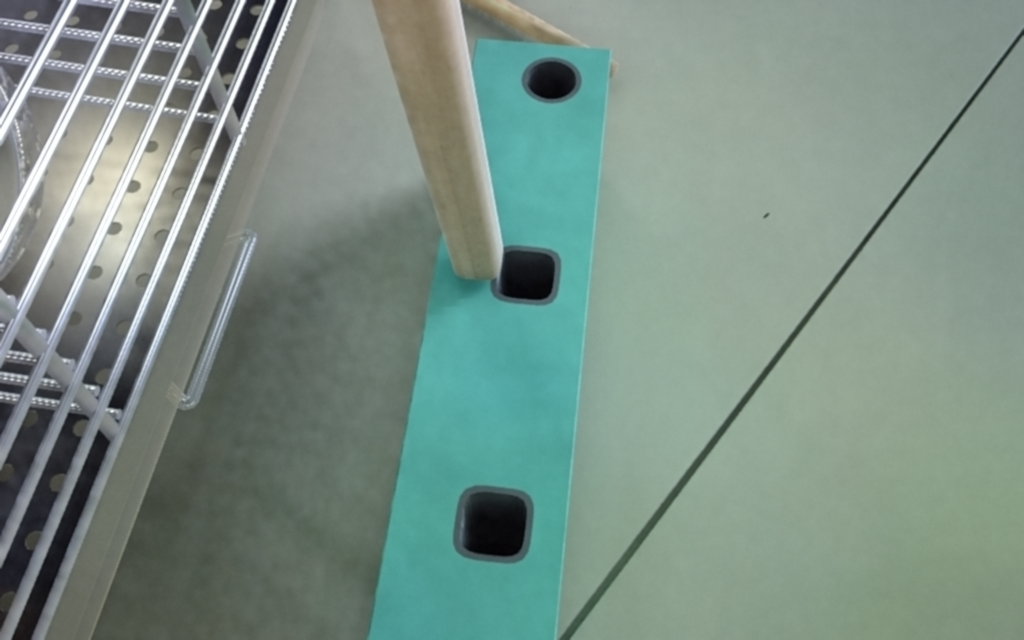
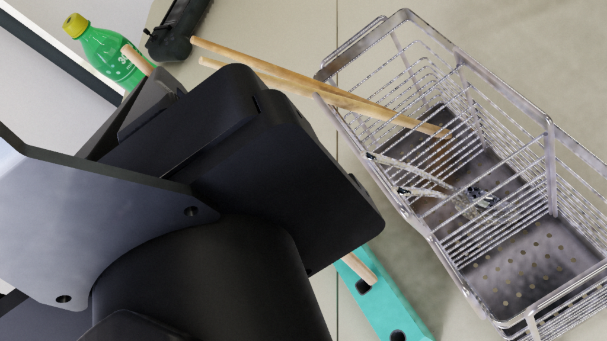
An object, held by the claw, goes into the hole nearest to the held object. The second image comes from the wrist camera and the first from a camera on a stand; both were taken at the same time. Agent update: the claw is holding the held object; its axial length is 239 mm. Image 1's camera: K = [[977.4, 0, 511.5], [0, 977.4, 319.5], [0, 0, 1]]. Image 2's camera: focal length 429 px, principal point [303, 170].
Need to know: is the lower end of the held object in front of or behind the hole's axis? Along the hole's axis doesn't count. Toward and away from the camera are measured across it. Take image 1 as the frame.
Behind
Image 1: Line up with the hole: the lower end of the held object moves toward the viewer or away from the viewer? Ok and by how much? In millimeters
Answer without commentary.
Toward, 2.5 mm
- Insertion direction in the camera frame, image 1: [0.01, 0.47, 0.88]
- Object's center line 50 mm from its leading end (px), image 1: [445, 114]
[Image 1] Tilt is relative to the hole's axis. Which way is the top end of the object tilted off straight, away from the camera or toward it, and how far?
Toward the camera, 9 degrees
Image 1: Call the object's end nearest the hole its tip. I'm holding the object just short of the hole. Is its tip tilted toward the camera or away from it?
Away from the camera.
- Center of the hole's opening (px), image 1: [526, 274]
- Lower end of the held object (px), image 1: [478, 259]
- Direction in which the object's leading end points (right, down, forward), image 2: [0.52, 0.56, 0.64]
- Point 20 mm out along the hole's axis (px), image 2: [353, 279]
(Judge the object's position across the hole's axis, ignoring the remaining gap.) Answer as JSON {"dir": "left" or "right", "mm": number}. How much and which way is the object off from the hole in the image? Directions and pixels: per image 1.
{"dir": "left", "mm": 8.4}
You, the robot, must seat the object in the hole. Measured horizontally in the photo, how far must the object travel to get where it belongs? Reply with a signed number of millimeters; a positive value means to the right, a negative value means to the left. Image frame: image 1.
+8.4 mm
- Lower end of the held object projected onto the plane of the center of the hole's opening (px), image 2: [373, 280]
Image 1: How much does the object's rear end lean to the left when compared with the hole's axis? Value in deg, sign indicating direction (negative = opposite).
3
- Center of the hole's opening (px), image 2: [363, 286]
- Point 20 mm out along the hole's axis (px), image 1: [526, 211]
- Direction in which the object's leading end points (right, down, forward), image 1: [0.05, 0.32, 0.95]
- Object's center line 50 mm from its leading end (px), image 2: [341, 251]
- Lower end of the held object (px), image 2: [372, 279]
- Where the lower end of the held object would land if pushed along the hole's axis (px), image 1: [479, 264]
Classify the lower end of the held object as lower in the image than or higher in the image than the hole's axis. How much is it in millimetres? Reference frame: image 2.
Higher, 3.3 mm
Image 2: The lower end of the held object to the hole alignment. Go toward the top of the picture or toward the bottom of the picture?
Down
